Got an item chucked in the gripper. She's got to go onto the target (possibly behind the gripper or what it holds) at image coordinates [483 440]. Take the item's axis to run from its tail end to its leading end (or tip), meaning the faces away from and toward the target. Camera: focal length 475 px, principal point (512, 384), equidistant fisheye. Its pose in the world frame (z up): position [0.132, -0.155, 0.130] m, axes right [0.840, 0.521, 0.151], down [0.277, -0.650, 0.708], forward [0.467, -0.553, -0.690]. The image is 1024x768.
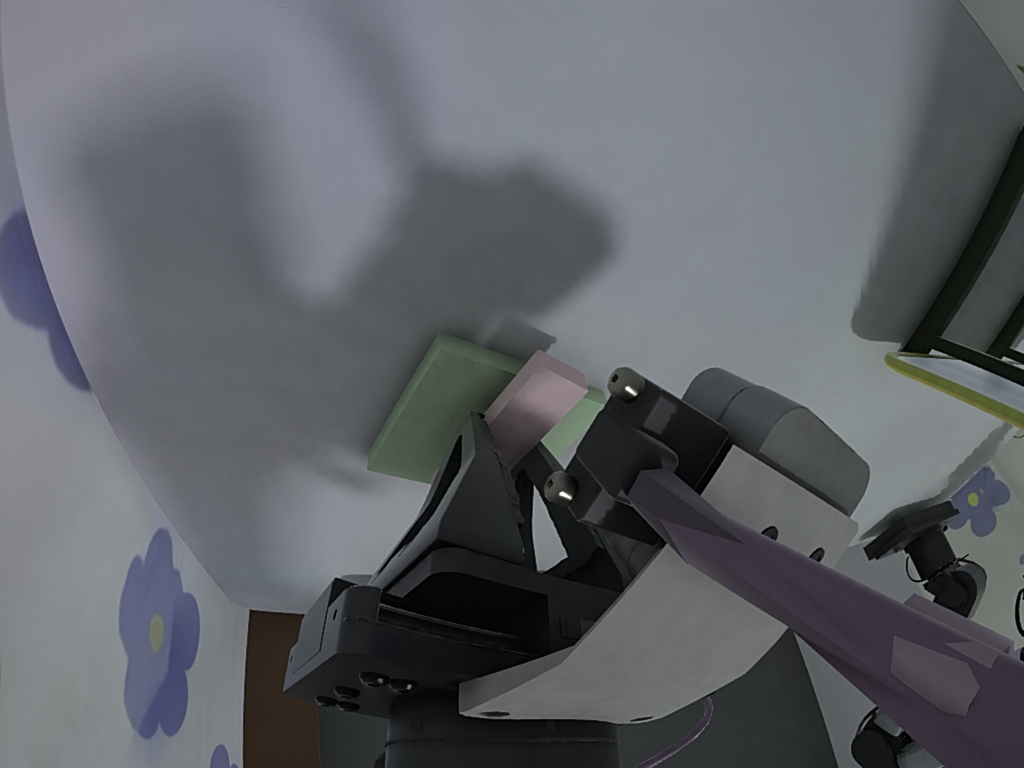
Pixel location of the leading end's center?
(500, 430)
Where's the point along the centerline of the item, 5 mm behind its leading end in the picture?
(500, 440)
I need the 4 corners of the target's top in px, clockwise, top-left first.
(440, 347), (610, 406), (513, 501), (365, 470)
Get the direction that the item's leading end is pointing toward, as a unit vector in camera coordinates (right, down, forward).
[-0.03, -0.64, 0.77]
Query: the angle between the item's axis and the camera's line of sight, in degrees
45.1 degrees
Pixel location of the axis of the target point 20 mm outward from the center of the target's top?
(489, 480)
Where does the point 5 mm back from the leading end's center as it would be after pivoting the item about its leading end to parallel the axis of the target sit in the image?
(502, 441)
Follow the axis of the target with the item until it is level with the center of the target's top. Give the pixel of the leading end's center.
(497, 411)
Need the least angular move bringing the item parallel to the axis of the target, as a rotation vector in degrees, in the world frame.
[2, 9, 0]
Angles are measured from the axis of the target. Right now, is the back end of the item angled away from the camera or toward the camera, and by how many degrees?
Toward the camera, 6.7 degrees
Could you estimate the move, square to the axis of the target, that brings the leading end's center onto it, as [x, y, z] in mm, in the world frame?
[4.0, -17.9, 0.0]
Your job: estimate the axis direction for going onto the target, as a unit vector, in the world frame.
[0.00, 0.00, -1.00]
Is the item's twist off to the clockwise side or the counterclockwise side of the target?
clockwise
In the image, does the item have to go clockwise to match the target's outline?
No.
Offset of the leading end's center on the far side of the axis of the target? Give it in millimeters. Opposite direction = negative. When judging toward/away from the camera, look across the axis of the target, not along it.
-16.9
